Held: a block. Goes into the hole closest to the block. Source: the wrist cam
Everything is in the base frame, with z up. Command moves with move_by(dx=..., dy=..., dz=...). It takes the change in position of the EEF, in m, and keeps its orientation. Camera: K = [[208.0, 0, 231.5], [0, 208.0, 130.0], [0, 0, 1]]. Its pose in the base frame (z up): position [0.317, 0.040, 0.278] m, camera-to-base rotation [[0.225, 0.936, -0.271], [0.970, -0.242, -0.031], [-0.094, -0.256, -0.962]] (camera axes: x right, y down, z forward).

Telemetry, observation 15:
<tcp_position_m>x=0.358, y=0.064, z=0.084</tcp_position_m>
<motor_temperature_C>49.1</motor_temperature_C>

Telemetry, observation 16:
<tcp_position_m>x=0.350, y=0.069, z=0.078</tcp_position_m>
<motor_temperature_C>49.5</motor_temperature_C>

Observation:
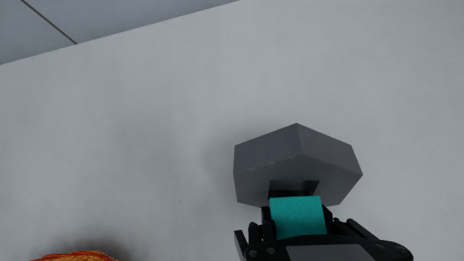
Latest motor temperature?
49.5 C
